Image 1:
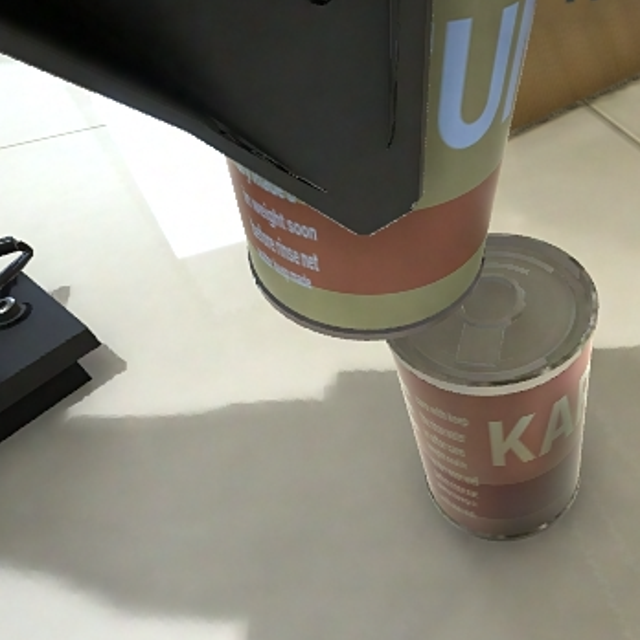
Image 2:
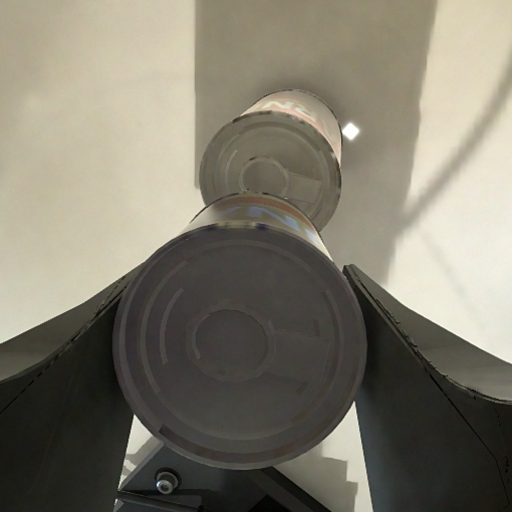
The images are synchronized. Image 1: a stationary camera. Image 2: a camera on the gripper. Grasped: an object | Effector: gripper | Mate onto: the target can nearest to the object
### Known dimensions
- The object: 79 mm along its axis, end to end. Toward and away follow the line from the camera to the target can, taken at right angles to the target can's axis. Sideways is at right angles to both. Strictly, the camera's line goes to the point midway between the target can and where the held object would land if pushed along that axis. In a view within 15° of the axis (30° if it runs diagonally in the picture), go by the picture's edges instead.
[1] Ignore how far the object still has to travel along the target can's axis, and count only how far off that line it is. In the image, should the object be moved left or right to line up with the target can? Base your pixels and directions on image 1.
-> Right
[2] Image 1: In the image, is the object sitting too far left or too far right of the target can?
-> Left
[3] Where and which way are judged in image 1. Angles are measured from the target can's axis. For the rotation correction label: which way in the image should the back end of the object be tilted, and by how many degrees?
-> Left, 11°
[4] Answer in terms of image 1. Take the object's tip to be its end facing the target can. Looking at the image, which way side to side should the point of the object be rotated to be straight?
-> Right
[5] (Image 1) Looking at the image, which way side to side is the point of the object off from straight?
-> Left
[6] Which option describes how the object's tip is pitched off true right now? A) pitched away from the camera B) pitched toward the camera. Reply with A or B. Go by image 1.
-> A
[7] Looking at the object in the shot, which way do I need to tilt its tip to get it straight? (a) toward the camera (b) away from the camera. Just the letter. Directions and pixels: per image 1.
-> a
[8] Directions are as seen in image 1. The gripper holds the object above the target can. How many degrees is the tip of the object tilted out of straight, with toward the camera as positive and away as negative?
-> -9°
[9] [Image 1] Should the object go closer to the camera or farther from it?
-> Closer
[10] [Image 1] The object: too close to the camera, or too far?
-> Too far
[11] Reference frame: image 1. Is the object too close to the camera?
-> No.
